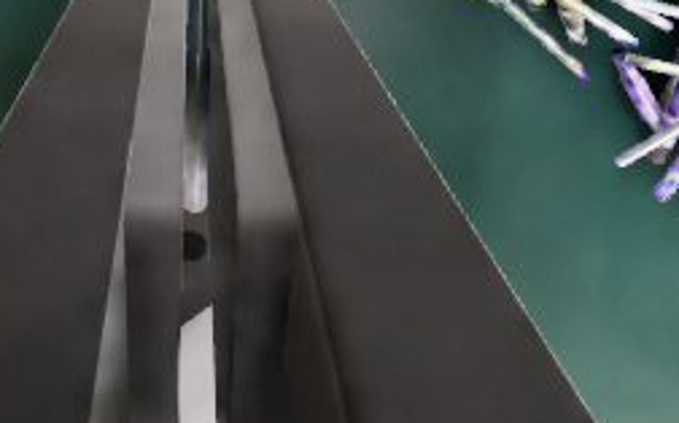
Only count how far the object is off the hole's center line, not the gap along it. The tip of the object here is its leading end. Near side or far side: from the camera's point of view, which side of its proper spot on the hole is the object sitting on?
Near side

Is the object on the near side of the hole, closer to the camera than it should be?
Yes

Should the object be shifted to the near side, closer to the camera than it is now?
No

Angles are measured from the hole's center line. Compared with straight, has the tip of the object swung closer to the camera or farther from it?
closer

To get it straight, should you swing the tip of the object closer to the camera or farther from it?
farther
